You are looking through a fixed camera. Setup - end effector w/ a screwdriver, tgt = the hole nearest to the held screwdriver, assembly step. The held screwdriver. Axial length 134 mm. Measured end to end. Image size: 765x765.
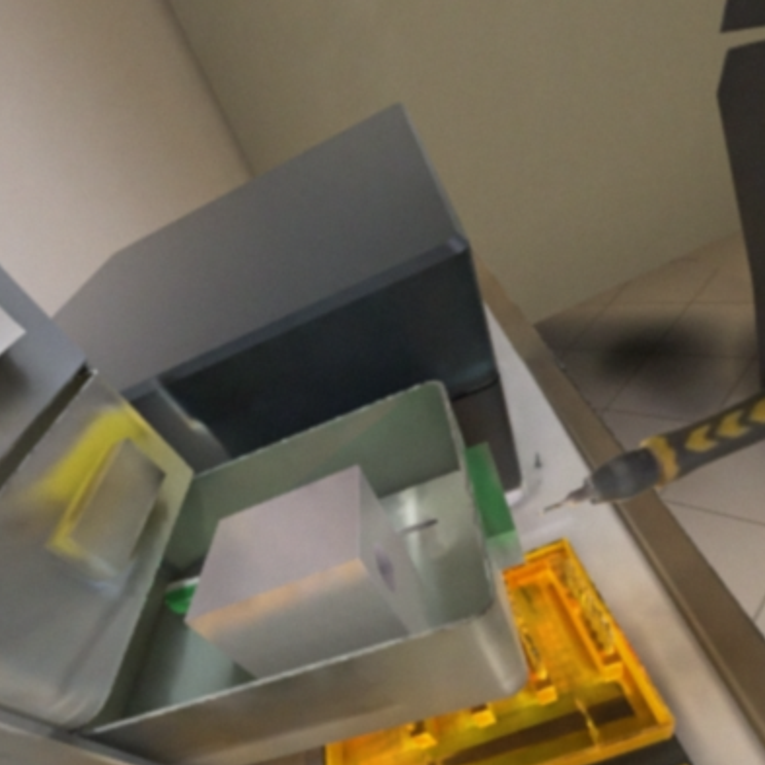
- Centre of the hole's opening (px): (386, 568)
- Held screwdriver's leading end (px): (538, 513)
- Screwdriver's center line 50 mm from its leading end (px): (694, 447)
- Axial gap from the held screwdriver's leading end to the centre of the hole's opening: 50.2 mm
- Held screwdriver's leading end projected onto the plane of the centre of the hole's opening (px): (386, 568)
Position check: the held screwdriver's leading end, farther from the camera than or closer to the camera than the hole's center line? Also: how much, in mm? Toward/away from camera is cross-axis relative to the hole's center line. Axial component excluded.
Hard to tell from this view: probably between 2.0 mm closer and 9.0 mm farther. A closer look or another angle would help.
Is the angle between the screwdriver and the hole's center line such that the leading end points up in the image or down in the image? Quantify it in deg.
Down, 3°
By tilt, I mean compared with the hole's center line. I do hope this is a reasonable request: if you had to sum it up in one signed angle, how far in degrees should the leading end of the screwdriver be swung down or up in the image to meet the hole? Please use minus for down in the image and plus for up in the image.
+3°
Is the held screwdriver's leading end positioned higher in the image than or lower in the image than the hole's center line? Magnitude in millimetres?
Lower, 0.1 mm
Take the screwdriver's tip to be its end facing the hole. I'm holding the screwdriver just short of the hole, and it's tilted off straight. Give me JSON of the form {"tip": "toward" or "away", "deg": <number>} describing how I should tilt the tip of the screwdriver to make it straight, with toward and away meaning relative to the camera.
{"tip": "away", "deg": 7}
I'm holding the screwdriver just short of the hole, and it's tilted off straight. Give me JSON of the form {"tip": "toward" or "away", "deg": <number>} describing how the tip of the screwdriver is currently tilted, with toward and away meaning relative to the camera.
{"tip": "toward", "deg": 7}
